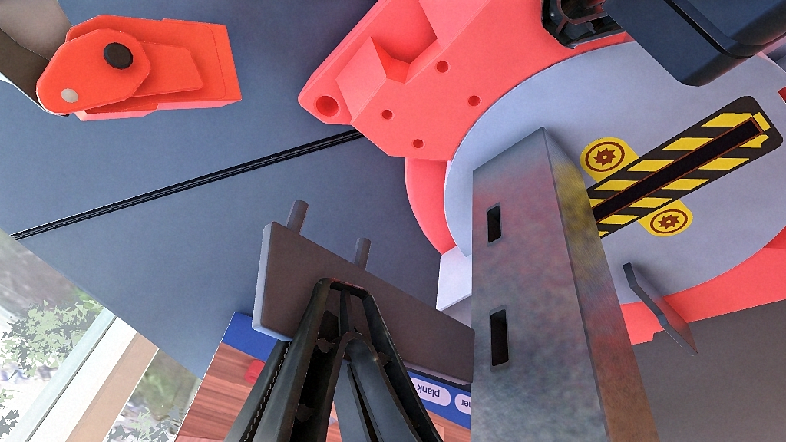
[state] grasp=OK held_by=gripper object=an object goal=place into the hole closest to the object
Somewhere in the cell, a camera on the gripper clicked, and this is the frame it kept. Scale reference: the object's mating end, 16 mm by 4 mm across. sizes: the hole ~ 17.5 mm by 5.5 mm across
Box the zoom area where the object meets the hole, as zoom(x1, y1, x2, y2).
zoom(310, 182, 570, 442)
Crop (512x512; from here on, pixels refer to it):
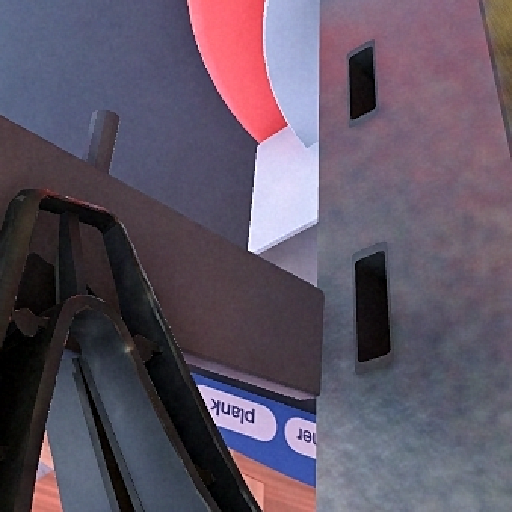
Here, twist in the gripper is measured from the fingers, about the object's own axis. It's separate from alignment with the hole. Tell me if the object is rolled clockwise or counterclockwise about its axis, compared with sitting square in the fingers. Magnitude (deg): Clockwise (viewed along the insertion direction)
10 deg clockwise
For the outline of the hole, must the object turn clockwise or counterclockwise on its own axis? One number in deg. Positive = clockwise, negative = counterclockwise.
-9
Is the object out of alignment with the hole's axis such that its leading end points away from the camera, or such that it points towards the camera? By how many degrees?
4 deg away
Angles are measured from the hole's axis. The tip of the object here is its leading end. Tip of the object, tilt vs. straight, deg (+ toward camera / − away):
-4°
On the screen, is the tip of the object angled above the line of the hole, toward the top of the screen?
Yes
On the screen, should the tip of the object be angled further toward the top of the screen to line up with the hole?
No
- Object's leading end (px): (314, 345)
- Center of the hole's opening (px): (371, 304)
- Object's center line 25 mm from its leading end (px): (185, 283)
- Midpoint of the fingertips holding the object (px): (49, 217)
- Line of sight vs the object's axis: 44 deg
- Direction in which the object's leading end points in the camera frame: [0.74, 0.46, 0.49]
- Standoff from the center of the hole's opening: 6.0 mm
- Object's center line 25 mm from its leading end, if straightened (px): (192, 256)
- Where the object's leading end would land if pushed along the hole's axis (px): (340, 364)
